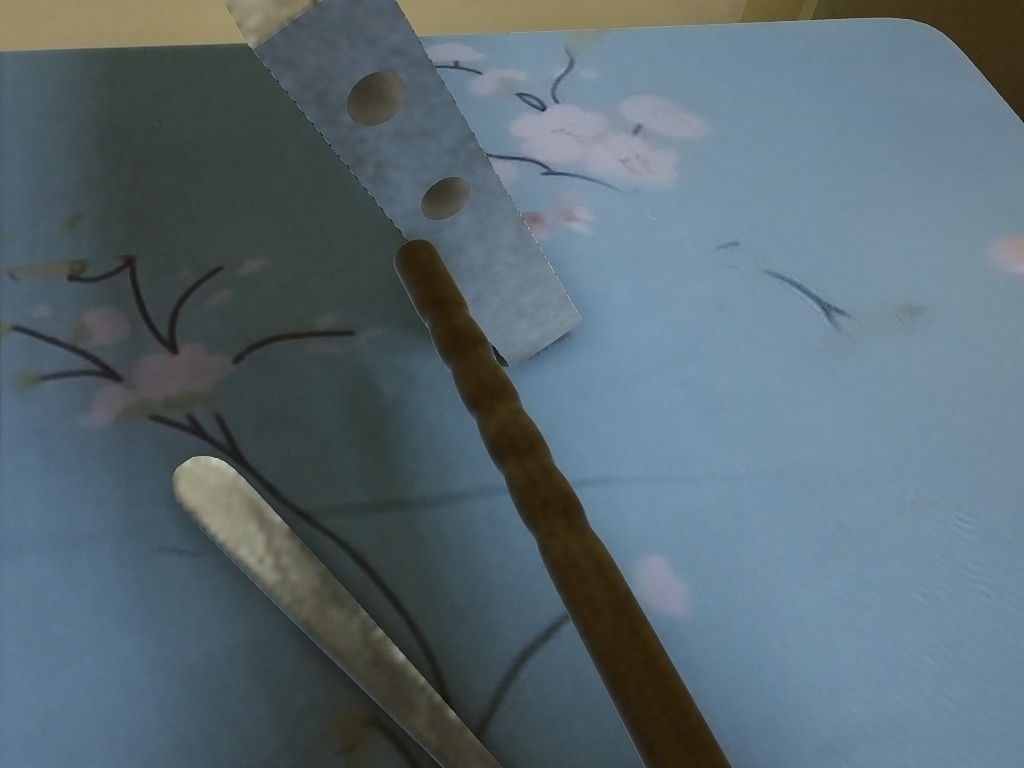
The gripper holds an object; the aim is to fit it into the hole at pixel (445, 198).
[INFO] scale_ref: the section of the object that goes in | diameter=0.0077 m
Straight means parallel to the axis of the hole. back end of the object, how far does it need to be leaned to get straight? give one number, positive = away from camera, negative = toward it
+13.4°
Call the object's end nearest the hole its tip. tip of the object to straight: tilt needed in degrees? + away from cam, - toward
-13.4°
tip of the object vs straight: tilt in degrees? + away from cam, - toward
+13.4°
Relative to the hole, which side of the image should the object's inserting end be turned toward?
Left
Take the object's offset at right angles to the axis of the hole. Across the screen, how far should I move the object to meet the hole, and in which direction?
9.9 mm to the right
